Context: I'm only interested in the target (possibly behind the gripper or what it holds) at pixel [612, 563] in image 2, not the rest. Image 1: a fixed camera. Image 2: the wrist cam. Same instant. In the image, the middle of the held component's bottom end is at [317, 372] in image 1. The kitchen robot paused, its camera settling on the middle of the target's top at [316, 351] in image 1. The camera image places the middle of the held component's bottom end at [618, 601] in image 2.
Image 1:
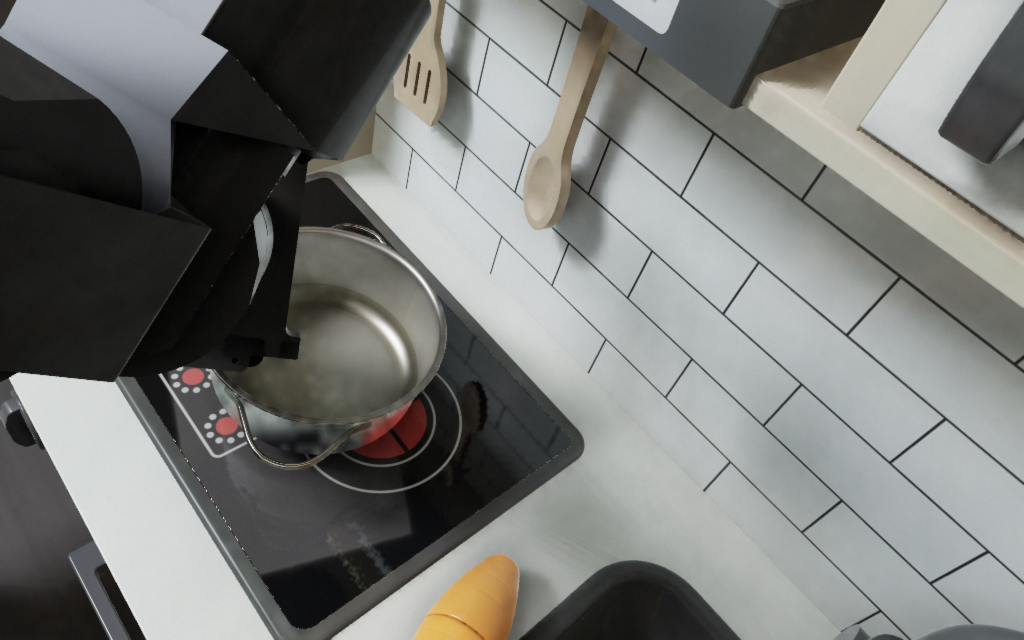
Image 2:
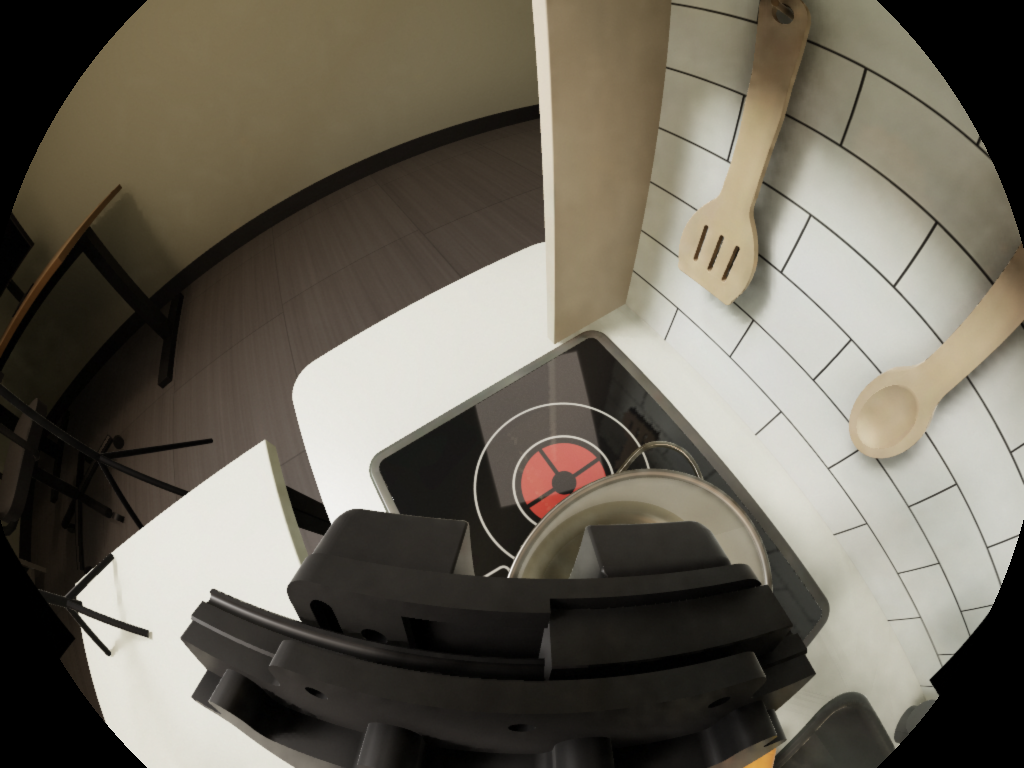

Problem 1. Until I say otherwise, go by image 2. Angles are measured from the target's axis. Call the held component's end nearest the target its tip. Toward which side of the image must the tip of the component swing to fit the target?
Right
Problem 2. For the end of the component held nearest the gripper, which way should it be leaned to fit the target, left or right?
left
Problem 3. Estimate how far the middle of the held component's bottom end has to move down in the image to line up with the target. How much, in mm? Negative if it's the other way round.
-21.7
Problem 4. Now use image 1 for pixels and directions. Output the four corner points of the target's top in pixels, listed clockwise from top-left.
[59, 260], [327, 175], [575, 442], [298, 639]
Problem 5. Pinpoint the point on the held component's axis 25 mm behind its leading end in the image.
[322, 346]
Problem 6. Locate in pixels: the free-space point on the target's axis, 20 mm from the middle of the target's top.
[317, 329]
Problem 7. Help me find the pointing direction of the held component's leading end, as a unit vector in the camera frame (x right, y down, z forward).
[-0.31, 0.59, 0.75]
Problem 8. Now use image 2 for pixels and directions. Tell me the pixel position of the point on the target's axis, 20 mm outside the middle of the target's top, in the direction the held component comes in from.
[619, 561]
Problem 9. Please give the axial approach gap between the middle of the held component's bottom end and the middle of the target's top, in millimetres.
9.8
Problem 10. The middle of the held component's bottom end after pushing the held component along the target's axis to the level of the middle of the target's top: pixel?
[615, 600]
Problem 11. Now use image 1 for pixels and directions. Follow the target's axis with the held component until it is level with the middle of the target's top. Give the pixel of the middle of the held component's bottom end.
[316, 382]
